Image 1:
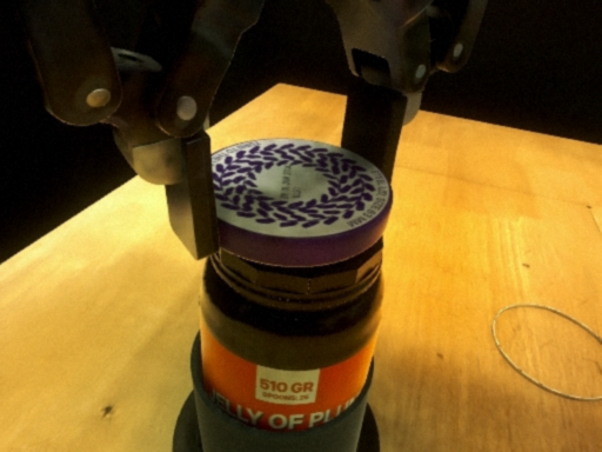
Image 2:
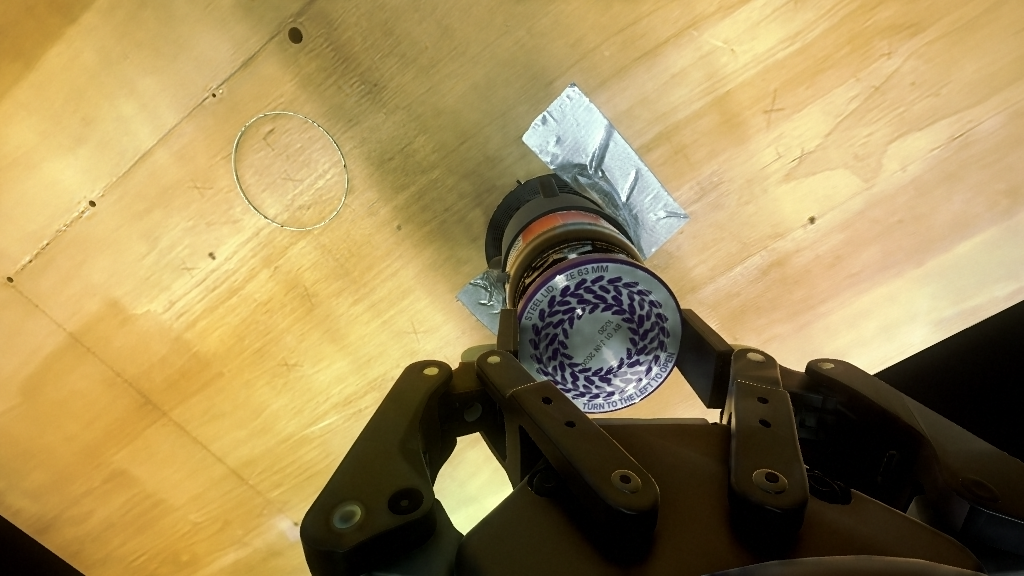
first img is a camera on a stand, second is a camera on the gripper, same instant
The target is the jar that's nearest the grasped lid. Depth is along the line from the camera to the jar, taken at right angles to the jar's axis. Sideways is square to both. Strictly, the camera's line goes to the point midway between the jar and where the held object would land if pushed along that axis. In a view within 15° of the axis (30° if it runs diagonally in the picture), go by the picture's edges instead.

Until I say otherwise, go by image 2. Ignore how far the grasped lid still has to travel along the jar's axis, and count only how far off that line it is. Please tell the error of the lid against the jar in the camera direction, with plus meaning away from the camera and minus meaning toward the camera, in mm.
+3.5 mm
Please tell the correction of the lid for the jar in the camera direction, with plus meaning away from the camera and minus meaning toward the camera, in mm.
-3.5 mm
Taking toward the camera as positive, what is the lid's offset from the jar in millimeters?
-3.5 mm
